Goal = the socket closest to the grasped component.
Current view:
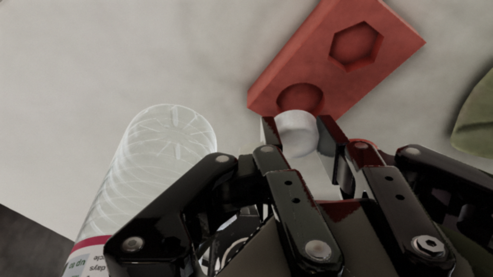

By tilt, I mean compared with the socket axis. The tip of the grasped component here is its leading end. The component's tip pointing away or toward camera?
toward

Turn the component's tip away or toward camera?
away

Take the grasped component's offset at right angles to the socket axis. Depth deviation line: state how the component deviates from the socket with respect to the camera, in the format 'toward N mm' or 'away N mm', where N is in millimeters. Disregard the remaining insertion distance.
away 4.4 mm

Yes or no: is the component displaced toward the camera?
No

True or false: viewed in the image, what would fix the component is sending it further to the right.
True

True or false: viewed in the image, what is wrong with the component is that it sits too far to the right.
False

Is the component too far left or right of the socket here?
left
